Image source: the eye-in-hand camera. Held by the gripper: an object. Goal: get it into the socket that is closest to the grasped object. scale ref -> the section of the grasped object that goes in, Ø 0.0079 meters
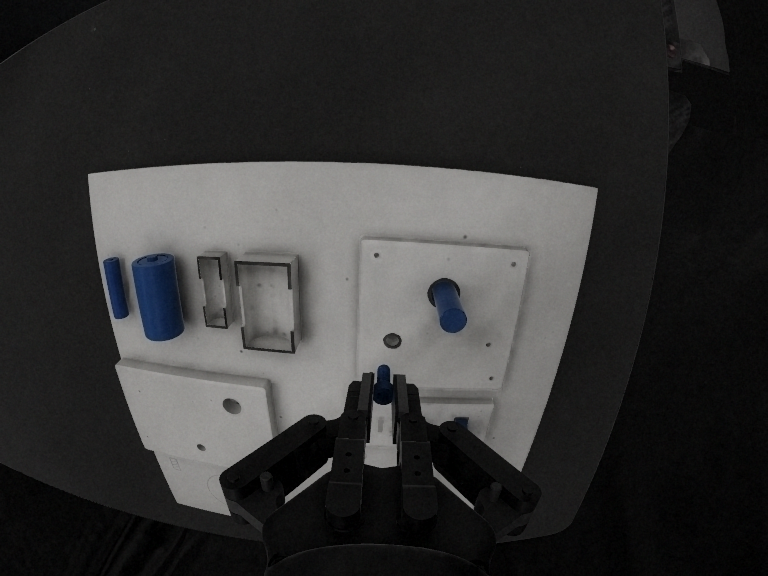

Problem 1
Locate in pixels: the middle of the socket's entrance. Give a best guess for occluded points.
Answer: (392, 341)

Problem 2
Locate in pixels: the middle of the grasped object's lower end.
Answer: (383, 369)

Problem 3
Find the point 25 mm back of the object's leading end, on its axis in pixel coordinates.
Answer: (383, 393)

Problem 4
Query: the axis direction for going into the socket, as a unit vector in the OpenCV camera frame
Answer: [0.03, -0.37, 0.93]

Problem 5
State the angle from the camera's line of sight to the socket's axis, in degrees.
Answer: 30°

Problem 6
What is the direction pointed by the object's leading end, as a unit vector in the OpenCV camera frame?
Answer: [0.01, -0.37, 0.93]

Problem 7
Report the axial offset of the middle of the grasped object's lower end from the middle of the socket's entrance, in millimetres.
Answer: 34 mm

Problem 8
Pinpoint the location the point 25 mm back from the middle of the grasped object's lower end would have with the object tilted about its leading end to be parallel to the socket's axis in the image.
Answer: (382, 394)

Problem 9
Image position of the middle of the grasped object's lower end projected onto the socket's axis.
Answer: (392, 367)

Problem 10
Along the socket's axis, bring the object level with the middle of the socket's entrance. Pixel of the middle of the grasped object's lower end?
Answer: (385, 342)

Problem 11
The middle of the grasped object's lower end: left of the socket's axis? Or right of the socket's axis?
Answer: left

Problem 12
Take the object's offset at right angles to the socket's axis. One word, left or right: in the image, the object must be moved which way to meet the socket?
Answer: right

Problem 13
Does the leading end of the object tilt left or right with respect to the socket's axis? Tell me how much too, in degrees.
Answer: left, 1°
